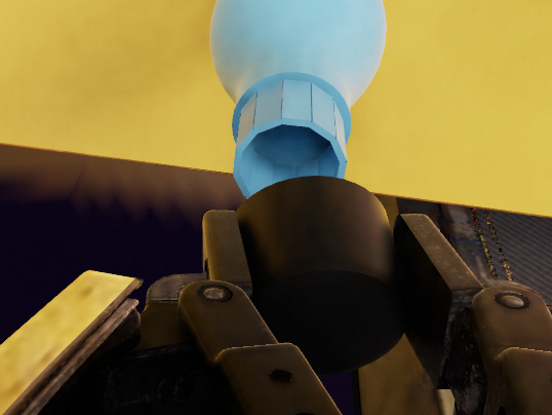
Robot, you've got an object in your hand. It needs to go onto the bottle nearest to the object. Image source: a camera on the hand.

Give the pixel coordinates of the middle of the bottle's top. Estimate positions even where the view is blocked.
(288, 168)
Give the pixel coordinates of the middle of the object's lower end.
(306, 235)
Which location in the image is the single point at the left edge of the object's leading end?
(226, 240)
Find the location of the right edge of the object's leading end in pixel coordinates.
(388, 230)
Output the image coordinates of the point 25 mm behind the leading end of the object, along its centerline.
(320, 321)
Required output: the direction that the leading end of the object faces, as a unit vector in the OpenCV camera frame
[0.01, -0.68, 0.73]
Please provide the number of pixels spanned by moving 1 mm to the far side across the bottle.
3.1
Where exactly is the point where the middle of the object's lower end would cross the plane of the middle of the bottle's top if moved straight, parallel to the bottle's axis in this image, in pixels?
(305, 153)
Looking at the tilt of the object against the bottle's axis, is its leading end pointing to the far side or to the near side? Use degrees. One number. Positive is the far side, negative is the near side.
-10
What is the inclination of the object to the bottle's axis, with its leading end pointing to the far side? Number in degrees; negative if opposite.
-10
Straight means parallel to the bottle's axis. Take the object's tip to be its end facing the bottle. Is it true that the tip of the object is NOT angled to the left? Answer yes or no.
no
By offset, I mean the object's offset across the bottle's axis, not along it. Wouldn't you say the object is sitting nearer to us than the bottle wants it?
Yes
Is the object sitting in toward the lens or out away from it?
in
